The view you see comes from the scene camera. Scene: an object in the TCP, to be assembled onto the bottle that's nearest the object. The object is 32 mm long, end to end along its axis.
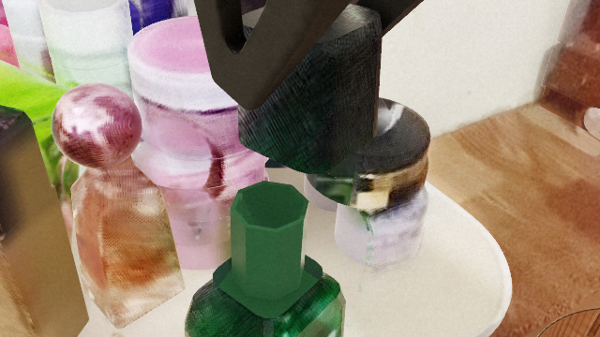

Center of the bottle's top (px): [270, 205]
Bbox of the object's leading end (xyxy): [228, 99, 385, 180]
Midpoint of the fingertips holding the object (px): [279, 78]
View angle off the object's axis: 60°
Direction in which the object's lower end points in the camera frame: [0.00, 0.83, 0.56]
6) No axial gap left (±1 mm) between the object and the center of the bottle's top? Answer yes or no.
No
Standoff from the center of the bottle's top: 28.7 mm
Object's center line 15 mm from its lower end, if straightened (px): [311, 84]
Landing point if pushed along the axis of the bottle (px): [302, 215]
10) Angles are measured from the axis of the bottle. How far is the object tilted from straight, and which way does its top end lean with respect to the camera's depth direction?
3 degrees, top end away from the camera
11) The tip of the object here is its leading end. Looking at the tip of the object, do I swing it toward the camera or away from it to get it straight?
Away
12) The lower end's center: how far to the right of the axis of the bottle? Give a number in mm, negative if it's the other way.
9.7
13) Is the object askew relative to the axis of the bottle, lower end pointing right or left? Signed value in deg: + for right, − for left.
3
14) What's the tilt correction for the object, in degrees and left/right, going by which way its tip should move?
3° left
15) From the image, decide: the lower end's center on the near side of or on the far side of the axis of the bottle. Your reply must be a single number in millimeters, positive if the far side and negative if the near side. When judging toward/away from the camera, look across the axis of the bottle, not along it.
-4.2
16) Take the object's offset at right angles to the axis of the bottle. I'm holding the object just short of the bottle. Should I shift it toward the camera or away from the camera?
I should shift it away from the camera.
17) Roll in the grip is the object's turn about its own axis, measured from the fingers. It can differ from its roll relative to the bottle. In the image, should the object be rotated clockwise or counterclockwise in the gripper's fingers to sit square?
clockwise
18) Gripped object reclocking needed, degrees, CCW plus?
-3°
